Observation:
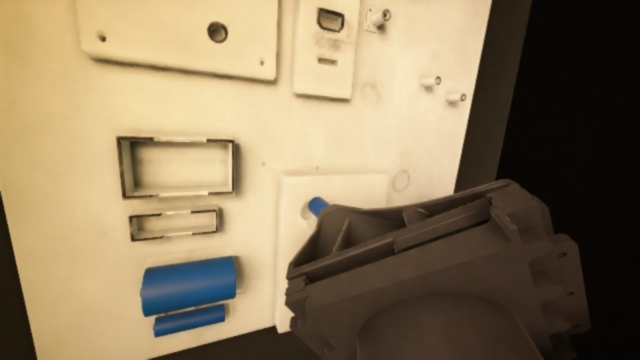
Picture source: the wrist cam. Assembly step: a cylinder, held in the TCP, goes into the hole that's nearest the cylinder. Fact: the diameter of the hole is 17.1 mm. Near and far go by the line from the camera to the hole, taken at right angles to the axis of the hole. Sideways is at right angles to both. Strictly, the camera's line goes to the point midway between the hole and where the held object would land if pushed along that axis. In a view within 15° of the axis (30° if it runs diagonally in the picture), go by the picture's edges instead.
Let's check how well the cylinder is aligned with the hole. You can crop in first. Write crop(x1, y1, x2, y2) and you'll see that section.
crop(270, 150, 370, 250)
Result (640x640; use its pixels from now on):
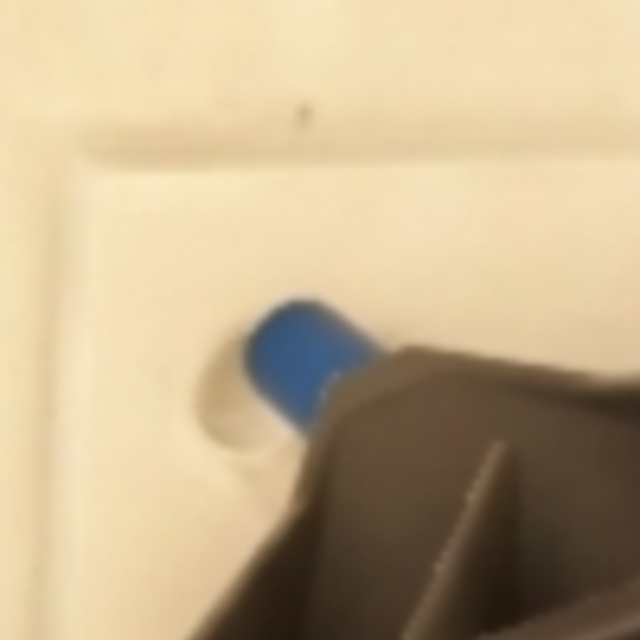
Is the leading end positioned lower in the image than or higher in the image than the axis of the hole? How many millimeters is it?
Higher, 8 mm
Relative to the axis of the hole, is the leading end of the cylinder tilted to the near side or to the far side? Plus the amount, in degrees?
Far side, 1 degree
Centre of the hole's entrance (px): (256, 392)
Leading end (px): (298, 353)
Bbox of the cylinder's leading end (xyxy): [243, 297, 351, 407]
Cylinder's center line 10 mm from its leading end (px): (327, 377)
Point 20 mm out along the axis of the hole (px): (316, 448)
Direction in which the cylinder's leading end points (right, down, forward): [-0.39, -0.23, 0.89]
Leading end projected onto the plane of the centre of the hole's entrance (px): (293, 349)
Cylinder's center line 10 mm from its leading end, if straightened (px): (328, 378)
